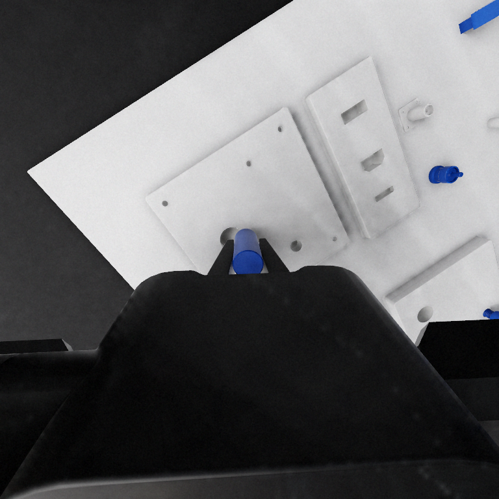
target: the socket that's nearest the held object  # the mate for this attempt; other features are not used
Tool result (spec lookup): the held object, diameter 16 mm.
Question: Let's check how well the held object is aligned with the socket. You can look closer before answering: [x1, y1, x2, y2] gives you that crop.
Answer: [190, 190, 290, 290]
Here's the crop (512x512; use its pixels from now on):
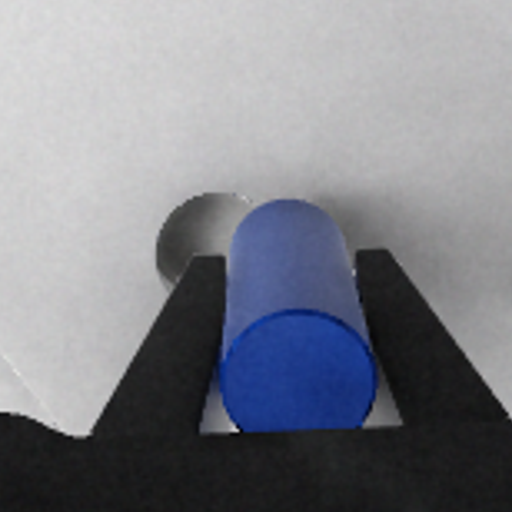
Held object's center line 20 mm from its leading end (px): (291, 298)
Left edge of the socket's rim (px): (155, 256)
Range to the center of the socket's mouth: 17.9 cm

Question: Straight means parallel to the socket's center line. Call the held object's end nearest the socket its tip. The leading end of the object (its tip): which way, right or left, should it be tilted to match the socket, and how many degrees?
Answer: Left, 9.2°

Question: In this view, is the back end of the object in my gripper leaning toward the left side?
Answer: Yes

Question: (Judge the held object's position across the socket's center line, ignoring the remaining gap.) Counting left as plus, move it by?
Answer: 9.1 mm

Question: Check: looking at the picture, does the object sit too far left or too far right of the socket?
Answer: Too far right
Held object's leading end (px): (287, 254)
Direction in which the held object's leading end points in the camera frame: [-0.04, -0.31, 0.95]

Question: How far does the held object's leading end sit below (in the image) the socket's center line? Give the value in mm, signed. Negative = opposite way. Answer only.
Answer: -0.6
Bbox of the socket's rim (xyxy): [156, 192, 277, 311]
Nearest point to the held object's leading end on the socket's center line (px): (222, 261)
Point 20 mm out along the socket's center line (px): (238, 291)
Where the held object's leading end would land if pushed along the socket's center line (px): (281, 246)
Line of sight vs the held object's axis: 15.7 deg
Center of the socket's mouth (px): (217, 253)
